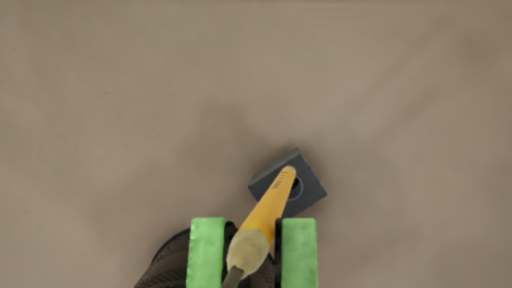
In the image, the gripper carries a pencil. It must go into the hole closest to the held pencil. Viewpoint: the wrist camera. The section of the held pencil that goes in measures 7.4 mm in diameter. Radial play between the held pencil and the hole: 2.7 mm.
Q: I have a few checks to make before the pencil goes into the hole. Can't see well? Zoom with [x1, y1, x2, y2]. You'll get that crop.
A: [250, 110, 350, 210]
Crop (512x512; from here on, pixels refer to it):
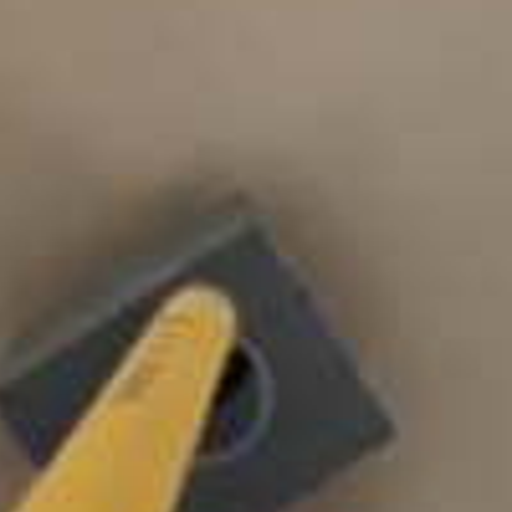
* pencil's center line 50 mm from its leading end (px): (171, 374)
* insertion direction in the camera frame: [0.05, -0.09, 0.99]
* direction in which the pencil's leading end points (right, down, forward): [0.11, -0.03, 0.99]
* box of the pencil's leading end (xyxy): [167, 284, 234, 352]
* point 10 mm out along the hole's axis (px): (202, 413)
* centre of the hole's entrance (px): (200, 394)
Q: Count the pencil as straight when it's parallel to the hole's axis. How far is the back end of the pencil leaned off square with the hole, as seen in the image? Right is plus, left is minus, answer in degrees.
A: -4°
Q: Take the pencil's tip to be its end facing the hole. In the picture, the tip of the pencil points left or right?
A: right
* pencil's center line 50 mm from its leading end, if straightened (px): (214, 414)
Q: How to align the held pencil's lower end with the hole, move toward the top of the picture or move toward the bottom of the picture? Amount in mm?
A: down, 9 mm
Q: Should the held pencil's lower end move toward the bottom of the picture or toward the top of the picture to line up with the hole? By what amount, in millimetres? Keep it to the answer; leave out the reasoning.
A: down, 9 mm
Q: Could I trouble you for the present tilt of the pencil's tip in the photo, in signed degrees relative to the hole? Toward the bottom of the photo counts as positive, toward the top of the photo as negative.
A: +4°
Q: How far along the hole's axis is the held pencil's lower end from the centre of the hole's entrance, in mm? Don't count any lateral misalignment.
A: Hard to tell from nearly end-on: roughly 0 to 18 mm. A look from the side would help.
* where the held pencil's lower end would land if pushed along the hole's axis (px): (199, 309)
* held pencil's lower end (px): (200, 318)
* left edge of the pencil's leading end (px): (167, 317)
